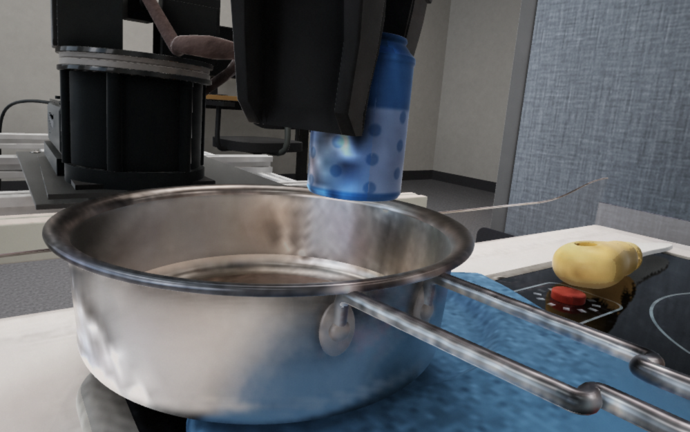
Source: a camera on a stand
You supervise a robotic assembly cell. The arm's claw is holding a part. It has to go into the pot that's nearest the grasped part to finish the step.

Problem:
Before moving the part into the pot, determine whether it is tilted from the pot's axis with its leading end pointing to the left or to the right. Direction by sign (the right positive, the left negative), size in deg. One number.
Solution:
-1
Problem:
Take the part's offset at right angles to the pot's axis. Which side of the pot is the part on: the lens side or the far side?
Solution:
the lens side
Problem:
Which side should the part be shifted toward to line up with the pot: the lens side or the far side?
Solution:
the far side
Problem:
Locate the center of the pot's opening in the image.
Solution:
(269, 216)
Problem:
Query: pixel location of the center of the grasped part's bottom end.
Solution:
(353, 193)
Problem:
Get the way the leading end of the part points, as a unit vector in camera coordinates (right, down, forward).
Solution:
[-0.08, 0.98, 0.20]
